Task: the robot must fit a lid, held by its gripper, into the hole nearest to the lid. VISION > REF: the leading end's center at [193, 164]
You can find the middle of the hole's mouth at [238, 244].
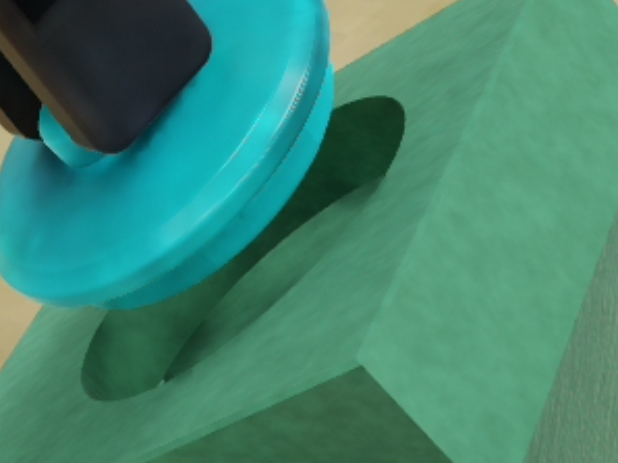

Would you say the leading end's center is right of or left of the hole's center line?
right

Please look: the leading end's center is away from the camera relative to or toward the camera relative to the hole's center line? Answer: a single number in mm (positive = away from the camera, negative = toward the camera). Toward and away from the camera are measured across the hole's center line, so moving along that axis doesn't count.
-7.3

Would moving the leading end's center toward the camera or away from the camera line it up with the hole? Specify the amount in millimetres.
away, 7.3 mm

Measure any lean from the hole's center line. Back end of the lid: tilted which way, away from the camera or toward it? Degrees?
Toward the camera, 17°

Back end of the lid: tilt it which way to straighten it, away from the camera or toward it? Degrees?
Away from the camera, 17°

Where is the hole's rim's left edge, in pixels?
[81, 391]

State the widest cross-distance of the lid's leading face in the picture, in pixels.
354 px

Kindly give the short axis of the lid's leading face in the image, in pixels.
183 px

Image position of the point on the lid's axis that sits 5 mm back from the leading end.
[169, 142]

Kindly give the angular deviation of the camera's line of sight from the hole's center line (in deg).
73 degrees

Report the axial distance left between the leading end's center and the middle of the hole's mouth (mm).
14.7 mm

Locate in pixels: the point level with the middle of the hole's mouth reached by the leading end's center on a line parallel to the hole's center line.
[264, 241]

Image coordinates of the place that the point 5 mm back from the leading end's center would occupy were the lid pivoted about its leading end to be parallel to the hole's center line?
[168, 138]
